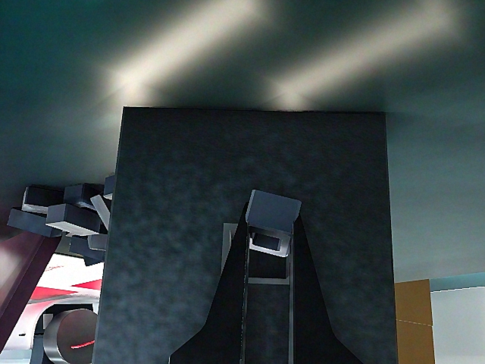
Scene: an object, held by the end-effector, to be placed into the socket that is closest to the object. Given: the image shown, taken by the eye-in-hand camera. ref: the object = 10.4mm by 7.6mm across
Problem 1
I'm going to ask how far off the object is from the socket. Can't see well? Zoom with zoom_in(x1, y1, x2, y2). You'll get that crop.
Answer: zoom_in(200, 190, 350, 340)
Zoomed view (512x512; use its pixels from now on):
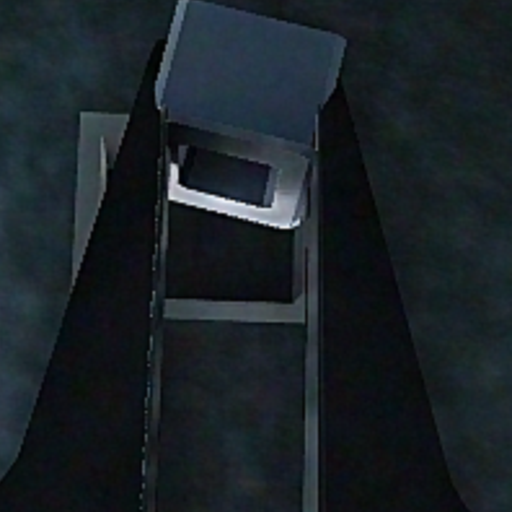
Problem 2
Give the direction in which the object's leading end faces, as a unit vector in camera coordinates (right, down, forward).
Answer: [0.00, 0.36, 0.93]
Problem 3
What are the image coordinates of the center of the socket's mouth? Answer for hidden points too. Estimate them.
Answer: [201, 216]
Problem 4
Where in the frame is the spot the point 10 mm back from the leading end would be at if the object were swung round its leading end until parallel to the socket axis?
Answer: [240, 123]
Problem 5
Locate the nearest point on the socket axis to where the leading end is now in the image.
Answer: [203, 186]
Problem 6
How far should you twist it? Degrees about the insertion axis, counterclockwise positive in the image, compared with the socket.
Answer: +12
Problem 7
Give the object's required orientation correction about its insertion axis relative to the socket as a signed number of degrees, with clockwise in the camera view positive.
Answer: -12°
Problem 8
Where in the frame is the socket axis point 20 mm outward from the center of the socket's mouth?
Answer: [206, 147]
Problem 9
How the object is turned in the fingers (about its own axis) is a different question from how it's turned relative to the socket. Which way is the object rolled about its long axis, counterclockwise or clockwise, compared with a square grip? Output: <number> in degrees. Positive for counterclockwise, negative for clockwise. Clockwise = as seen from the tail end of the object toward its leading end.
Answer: -12
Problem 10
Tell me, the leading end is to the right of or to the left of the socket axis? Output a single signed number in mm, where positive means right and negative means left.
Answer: 2.2
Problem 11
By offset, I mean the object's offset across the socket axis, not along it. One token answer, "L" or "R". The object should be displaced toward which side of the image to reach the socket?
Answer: L
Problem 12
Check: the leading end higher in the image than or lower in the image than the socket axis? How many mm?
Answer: higher, 1.7 mm
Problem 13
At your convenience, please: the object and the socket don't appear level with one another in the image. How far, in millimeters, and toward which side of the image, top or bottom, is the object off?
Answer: Toward the top, 1.7 mm
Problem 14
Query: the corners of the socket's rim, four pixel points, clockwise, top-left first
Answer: [102, 131], [304, 138], [302, 303], [94, 296]
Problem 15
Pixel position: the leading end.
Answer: [234, 162]
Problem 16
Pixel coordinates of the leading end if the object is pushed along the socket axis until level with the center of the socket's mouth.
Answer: [230, 193]
